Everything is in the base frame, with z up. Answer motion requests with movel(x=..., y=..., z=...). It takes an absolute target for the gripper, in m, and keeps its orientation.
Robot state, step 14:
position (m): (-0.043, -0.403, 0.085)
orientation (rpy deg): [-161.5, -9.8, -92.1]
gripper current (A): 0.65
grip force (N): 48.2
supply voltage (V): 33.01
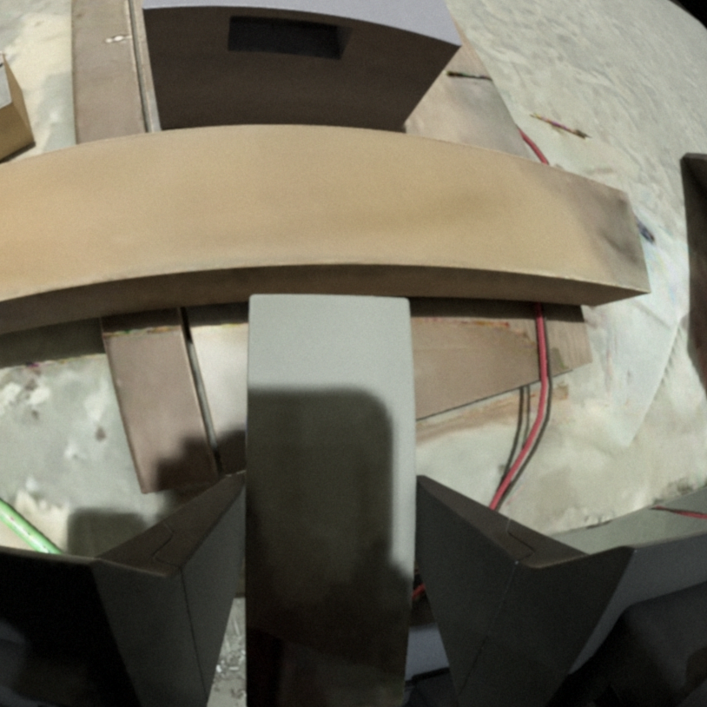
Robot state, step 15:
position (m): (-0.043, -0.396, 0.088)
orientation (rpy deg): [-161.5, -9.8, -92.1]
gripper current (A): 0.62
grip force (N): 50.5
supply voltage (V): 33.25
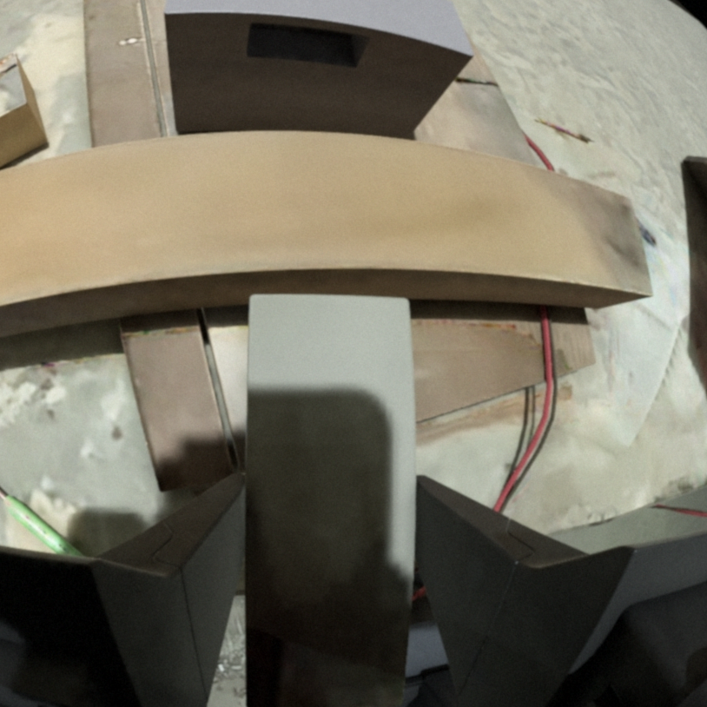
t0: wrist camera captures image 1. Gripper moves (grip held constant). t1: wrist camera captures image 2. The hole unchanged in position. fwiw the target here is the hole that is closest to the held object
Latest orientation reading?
[-161.5, -9.8, -92.1]
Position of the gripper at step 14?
(-0.043, -0.403, 0.085)
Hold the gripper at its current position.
movel(x=-0.043, y=-0.396, z=0.088)
